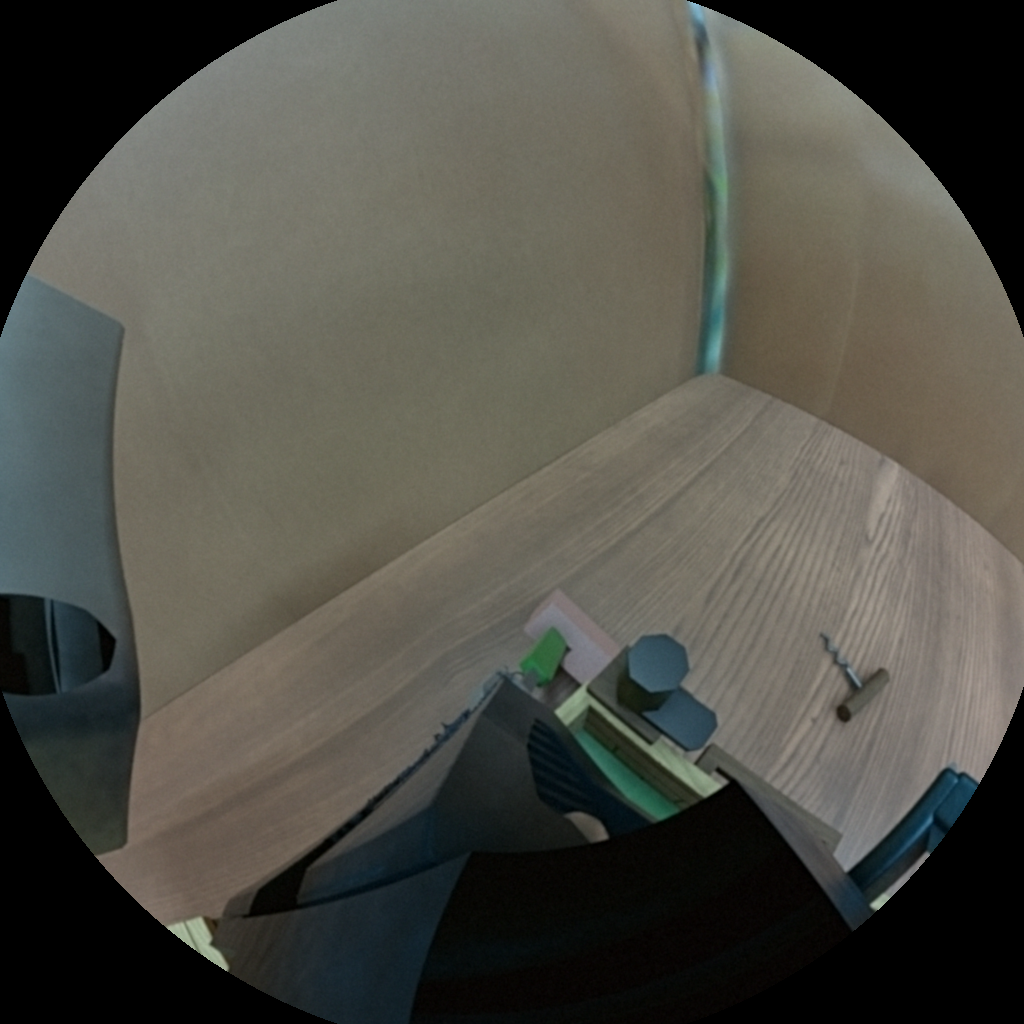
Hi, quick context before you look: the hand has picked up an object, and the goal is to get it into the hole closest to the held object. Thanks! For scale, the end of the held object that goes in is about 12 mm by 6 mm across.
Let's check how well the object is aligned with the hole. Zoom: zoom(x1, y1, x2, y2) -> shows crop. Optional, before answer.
zoom(500, 590, 600, 690)
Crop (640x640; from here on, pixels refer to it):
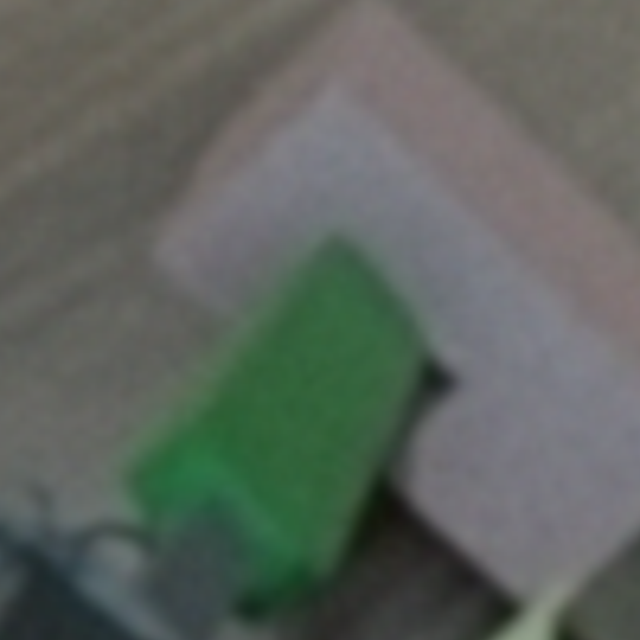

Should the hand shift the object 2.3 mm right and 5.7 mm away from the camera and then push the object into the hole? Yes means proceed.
No. Swing the object's tail end 4° right and 3° away from the camera, pivoting on its leading end. Turn it 6° counterclockwise, as seen from its tail end. Then make that move, and push it straight in.

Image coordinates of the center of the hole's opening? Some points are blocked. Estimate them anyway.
(374, 359)

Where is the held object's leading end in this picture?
(359, 302)

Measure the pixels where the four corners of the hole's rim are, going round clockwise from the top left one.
(285, 335), (348, 274), (464, 383), (400, 442)

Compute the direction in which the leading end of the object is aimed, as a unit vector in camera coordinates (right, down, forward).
[0.24, 0.11, 0.96]

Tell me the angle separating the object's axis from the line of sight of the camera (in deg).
14

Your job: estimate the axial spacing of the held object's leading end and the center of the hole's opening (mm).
3.7

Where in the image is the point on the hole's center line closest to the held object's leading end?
(372, 373)

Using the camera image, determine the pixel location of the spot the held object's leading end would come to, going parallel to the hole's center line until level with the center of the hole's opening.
(362, 290)

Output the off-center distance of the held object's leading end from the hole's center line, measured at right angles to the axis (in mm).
6.1
